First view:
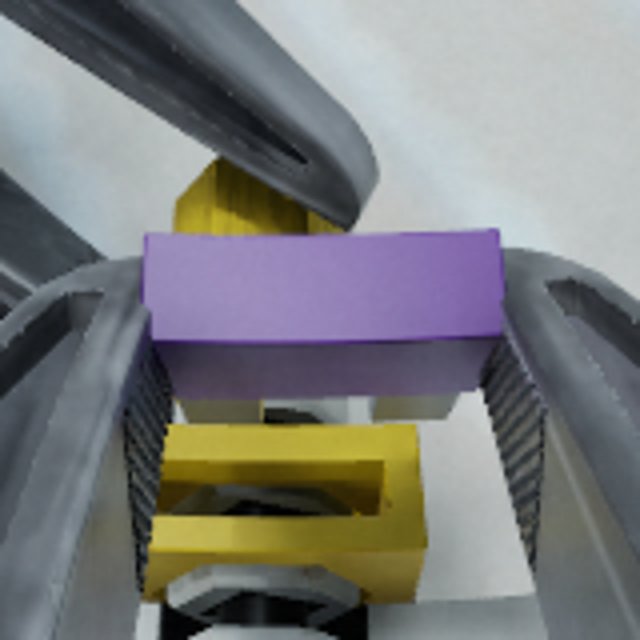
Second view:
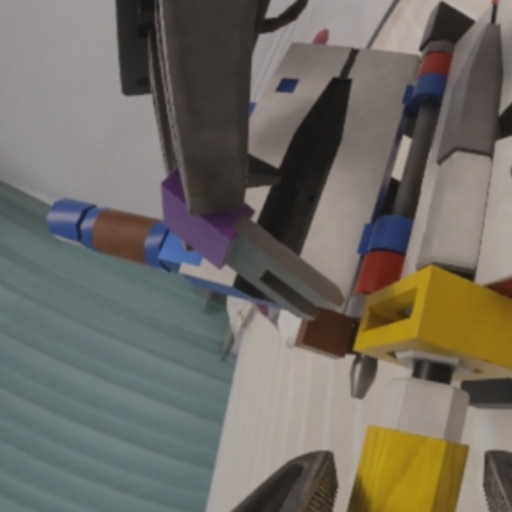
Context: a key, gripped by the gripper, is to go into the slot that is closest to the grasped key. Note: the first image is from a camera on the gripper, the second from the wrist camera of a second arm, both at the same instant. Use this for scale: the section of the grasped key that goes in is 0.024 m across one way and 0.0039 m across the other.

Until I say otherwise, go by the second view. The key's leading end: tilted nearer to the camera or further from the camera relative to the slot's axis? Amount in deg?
nearer, 3.7 degrees
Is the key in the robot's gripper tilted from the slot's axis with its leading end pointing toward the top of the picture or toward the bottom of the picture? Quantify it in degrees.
down, 15.6 degrees
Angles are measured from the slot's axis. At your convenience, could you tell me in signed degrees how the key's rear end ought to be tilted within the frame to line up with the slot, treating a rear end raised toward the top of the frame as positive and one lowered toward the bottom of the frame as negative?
-15.6°
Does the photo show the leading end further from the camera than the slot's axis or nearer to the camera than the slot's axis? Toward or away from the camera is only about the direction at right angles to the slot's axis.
further
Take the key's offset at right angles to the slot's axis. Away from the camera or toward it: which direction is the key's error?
Away from the camera.
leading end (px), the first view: (315, 411)
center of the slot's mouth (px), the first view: (261, 489)
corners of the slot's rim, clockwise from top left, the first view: (137, 459), (385, 461), (388, 515), (134, 513)
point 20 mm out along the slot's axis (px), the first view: (258, 402)
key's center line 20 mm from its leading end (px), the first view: (319, 364)
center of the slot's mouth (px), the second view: (387, 311)
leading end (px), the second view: (326, 311)
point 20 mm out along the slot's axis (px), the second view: (302, 279)
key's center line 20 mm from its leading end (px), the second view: (253, 256)
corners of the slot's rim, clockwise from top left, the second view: (368, 307), (417, 286), (410, 317), (362, 331)
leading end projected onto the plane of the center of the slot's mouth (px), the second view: (374, 328)
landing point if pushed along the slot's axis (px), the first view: (313, 461)
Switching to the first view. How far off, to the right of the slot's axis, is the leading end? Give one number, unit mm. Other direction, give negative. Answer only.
5
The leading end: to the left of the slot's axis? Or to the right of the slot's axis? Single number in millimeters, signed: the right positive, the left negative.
5
